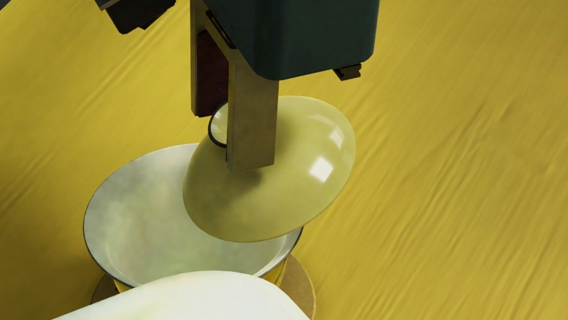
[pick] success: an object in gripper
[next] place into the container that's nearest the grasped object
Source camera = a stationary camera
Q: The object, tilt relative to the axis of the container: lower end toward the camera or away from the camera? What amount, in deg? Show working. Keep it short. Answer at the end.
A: Lower end at (268, 168)
10 mm back along its center line: (259, 153)
If it were straight, that would be at (267, 150)
The difference has a component of 1.5 px toward the camera
At about 1.64 px/mm, that's 1.5 / 1.64 = 0.9 mm
Its top leans asin(0.9 / 10) = 5° that way, so its lower end points away from the camera
Answer: away, 5°
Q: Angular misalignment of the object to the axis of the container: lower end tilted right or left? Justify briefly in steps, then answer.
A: Lower end at (268, 168)
10 mm back along its center line: (259, 153)
If it were straight, that would be at (267, 150)
The difference has a component of 7.7 px left
At about 2.51 px/mm, that's 7.7 / 2.51 = 3.1 mm
Its top leans asin(3.1 / 10) = 18° that way, so its lower end points right
Answer: right
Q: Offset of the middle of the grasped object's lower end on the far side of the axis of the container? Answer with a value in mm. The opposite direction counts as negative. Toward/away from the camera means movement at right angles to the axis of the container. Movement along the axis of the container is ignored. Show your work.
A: Lower end at (268, 168), container at (193, 215)
Gap along the axis ≈ 12.8 mm
Pushed straight in, it lands at (270, 192)
Its miss has a component of 15.4 px away from the camera
Scale that way ≈ 1.67 px/mm
Offset = 15.4 / 1.67 = 9.2 mm
Answer: 9.2
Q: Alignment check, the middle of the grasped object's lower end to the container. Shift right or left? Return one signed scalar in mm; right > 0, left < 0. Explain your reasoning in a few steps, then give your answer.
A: Lower end at (268, 168), container at (193, 215)
Gap along the axis ≈ 12.8 mm
Pushed straight in, it lands at (270, 192)
Its miss has a component of 79.0 px right
Scale that way ≈ 2.46 px/mm
Offset = 79.0 / 2.46 = 32.1 mm
Answer: -32.1
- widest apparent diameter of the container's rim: 213 px
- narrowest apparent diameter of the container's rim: 144 px
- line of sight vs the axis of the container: 47°
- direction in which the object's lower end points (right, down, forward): [0.39, 0.64, 0.66]
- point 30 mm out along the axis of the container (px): (186, 159)
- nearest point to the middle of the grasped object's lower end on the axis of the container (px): (190, 192)
